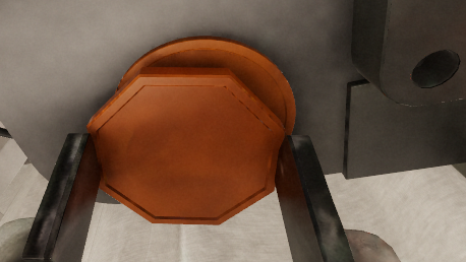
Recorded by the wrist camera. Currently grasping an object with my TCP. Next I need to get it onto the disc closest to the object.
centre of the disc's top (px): (202, 125)
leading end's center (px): (185, 148)
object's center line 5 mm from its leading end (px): (185, 157)
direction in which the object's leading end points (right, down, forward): [0.03, -0.45, 0.89]
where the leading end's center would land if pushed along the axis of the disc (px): (185, 138)

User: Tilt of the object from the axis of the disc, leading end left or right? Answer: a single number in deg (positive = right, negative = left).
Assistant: 0

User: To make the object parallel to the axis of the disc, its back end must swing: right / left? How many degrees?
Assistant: 0°

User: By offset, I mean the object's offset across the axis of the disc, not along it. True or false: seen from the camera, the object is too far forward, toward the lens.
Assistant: False

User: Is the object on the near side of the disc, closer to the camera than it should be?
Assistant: No

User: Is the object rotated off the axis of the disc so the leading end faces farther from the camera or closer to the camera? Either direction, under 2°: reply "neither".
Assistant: farther

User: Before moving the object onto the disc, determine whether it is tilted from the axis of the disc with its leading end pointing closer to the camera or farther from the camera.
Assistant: farther
